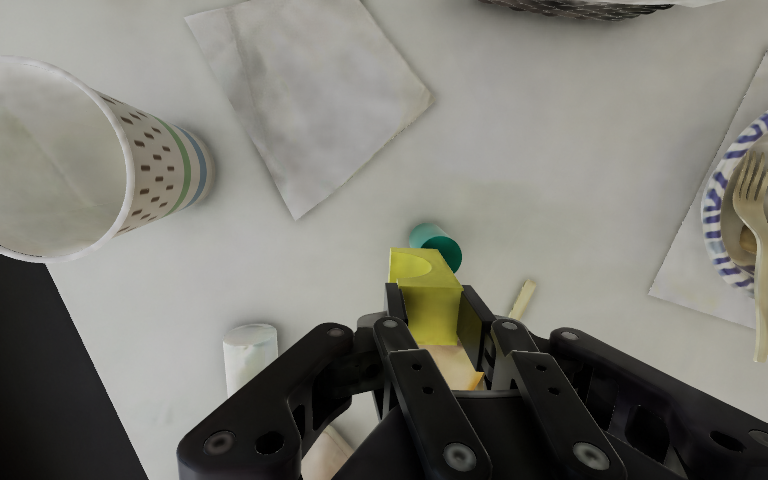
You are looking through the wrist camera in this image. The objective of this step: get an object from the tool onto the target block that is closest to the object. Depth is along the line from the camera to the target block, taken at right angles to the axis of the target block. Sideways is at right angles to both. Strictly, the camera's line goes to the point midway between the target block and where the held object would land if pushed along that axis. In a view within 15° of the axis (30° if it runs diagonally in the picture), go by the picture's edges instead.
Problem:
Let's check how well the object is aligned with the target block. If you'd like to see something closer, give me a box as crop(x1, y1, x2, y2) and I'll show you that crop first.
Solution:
crop(330, 220, 480, 370)
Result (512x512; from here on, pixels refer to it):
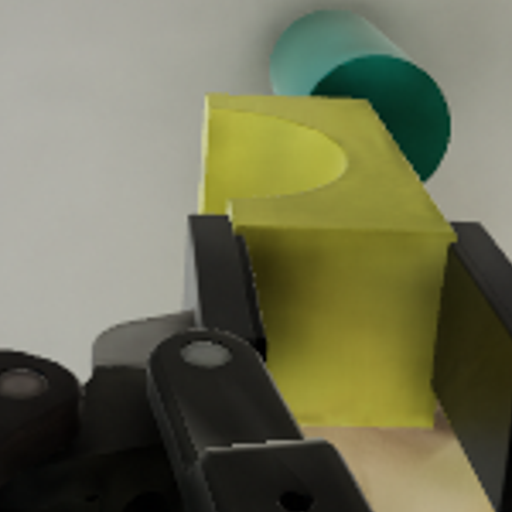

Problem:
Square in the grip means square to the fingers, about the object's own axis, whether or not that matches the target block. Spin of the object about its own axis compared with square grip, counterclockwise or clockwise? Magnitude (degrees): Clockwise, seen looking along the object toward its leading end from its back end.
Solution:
0°

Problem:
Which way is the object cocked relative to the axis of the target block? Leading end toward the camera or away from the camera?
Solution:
toward
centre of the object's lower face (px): (280, 171)
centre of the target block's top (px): (375, 130)
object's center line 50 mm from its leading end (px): (324, 295)
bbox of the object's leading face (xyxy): [196, 92, 367, 248]
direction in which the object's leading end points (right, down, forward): [-0.05, -0.27, 0.96]
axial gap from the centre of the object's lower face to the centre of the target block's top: 0.36 cm
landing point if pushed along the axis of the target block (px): (278, 166)
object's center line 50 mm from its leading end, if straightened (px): (319, 269)
